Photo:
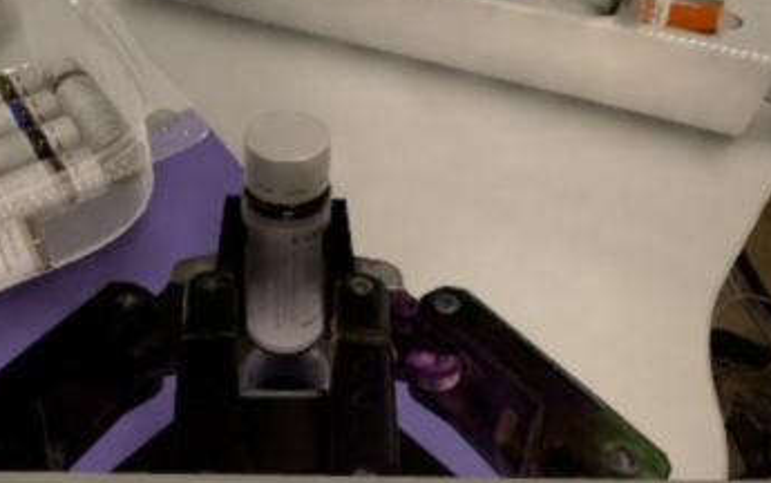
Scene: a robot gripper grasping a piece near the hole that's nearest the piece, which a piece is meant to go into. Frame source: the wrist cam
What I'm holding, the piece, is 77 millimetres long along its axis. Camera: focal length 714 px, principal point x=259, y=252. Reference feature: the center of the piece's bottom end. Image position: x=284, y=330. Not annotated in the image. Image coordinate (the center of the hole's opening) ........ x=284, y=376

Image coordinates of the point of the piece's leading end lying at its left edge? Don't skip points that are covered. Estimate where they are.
x=248, y=330
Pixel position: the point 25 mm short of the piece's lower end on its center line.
x=285, y=277
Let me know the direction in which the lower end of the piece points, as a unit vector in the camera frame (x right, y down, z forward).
[0.02, 0.70, 0.72]
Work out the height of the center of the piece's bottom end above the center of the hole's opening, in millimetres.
13
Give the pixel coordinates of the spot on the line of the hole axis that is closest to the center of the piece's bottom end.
x=284, y=356
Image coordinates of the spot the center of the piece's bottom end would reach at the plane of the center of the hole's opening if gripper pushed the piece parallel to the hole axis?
x=285, y=351
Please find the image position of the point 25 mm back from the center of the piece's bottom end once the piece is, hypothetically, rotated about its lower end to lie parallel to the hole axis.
x=284, y=284
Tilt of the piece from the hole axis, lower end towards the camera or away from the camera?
Towards
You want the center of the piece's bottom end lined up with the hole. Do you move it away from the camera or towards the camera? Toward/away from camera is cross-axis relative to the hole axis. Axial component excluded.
Towards
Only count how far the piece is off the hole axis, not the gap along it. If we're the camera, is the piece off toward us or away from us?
away from us
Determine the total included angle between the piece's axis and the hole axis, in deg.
5.7
